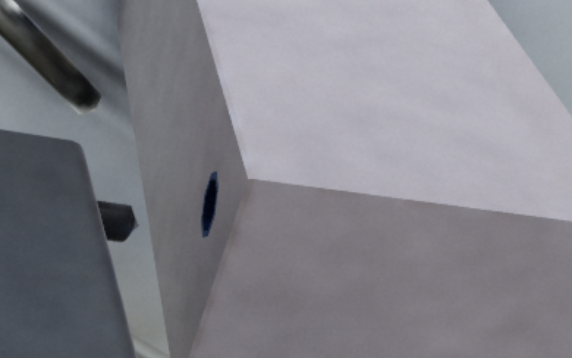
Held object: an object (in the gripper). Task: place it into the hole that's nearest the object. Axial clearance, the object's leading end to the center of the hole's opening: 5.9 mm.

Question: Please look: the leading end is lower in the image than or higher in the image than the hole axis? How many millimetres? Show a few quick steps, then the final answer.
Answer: Leading end at (138, 225), hole at (209, 204)
Gap along the axis ≈ 5.9 mm
Pushed straight in, it lands at (189, 231)
Its miss has a component of 29.4 px toward the bottom of the picture
Scale that way ≈ 9.11 px/mm
Offset = 29.4 / 9.11 = 3.2 mm
Answer: lower, 3.2 mm
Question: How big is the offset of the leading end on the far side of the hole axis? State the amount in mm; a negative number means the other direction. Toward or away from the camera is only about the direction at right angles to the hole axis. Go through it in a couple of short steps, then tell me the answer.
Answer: Leading end at (138, 225), hole at (209, 204)
Gap along the axis ≈ 5.9 mm
Pushed straight in, it lands at (189, 231)
Its miss has a component of 17.2 px to the far side
Scale that way ≈ 2.34 px/mm
Offset = 17.2 / 2.34 = 7.4 mm
Answer: 7.4
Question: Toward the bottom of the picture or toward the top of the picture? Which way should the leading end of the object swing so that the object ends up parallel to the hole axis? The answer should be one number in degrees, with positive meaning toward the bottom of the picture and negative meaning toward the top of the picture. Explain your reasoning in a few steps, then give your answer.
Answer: Leading end at (138, 225)
10 mm back along its center line: (53, 214)
If it were straight, that would be at (51, 214)
The difference has a component of 0.4 px toward the top of the picture
At about 9.09 px/mm, that's 0.4 / 9.09 = 0.0 mm
Its rear end leans asin(0.0 / 10) = 0° that way
Answer: 0
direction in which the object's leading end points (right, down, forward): [0.95, 0.16, 0.27]
